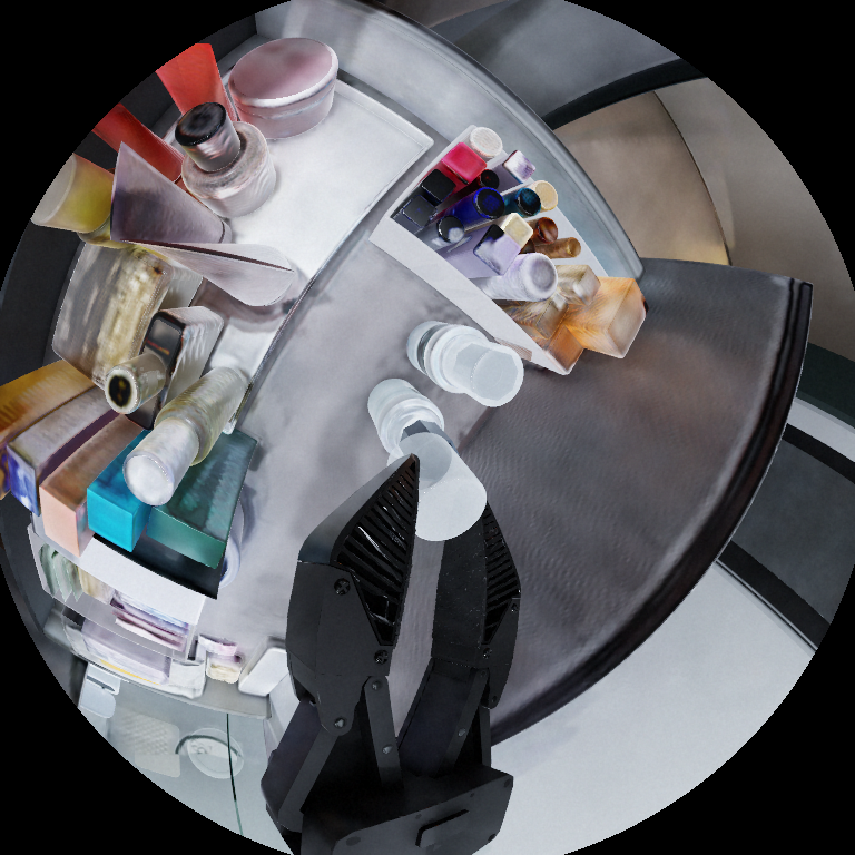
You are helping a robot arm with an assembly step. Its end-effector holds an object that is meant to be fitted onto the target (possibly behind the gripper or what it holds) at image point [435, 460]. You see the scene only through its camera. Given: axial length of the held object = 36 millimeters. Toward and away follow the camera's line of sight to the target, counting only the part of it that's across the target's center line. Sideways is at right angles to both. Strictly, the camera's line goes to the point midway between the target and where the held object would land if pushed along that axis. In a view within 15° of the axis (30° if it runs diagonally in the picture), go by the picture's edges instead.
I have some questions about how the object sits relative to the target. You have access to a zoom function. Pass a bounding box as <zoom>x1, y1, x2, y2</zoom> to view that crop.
<zoom>330, 400, 480, 550</zoom>
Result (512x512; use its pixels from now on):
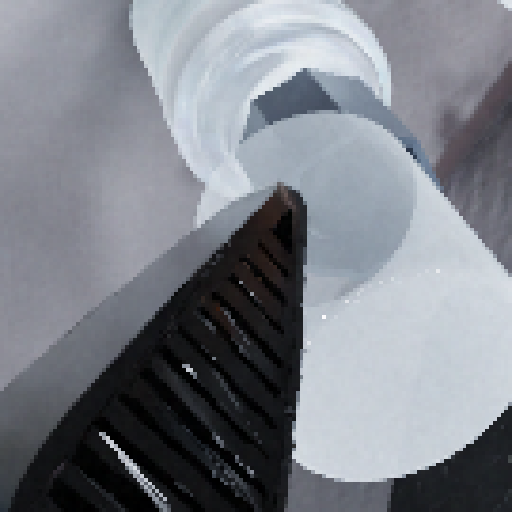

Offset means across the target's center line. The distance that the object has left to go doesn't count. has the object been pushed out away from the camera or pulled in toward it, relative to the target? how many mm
pulled in toward the camera, 10.7 mm

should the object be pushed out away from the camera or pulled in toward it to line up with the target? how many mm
pushed out away from the camera, 10.7 mm

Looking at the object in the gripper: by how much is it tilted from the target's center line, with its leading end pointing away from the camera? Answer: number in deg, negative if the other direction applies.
-2

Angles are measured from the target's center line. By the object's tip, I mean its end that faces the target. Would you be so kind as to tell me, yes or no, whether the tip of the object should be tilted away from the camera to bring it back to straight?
Yes
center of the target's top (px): (360, 207)
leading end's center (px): (309, 216)
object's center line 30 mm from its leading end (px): (391, 352)
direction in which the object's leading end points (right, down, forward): [-0.33, -0.43, 0.84]
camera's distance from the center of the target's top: 15.8 cm
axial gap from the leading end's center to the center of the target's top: 0.95 cm
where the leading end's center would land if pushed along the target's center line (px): (288, 184)
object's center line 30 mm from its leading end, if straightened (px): (391, 342)
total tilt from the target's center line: 3°
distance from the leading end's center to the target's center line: 1.27 cm
